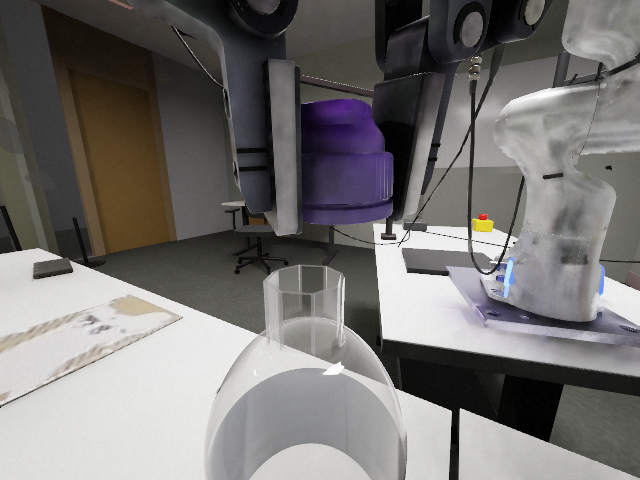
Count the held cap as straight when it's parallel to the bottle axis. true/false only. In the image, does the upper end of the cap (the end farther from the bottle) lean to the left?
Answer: true
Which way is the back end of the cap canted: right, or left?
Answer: It's canted left.
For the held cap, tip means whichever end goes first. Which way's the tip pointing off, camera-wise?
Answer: Away from the camera.
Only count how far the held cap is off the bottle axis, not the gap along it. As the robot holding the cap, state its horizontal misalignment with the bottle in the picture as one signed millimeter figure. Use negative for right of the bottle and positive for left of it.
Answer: -10.5 mm
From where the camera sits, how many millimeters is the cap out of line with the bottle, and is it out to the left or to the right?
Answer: 10.5 mm, to the right
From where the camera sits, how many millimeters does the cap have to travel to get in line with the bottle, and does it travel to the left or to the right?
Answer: 10.5 mm, to the left
